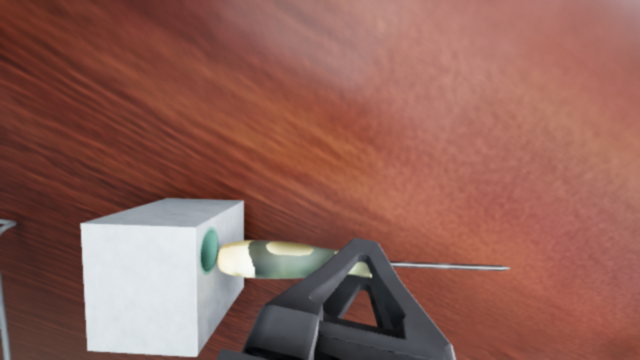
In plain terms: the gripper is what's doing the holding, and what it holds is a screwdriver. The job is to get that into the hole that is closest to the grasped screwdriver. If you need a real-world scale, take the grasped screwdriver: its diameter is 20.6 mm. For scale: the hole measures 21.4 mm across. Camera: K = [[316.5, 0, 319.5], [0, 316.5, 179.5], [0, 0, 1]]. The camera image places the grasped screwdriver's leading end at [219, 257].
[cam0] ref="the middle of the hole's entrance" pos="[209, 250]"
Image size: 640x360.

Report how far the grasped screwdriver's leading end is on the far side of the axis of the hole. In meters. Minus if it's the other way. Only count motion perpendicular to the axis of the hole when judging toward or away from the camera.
+0.0128
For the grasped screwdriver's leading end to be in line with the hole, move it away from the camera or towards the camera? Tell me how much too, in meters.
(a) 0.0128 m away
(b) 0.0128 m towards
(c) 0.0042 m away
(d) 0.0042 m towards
b
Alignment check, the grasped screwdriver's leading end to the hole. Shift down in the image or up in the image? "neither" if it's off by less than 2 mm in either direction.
Up
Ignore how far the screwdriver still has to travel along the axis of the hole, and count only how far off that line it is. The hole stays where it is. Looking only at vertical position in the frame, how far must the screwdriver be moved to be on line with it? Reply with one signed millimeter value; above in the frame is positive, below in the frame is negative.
+3.6 mm
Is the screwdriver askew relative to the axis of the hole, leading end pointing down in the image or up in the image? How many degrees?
0°
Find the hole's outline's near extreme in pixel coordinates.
[201, 249]
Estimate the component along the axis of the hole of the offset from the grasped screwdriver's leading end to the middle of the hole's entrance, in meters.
0.0011 m
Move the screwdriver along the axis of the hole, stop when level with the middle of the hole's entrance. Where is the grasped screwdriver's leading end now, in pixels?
[217, 257]
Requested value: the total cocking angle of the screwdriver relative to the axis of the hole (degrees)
1°
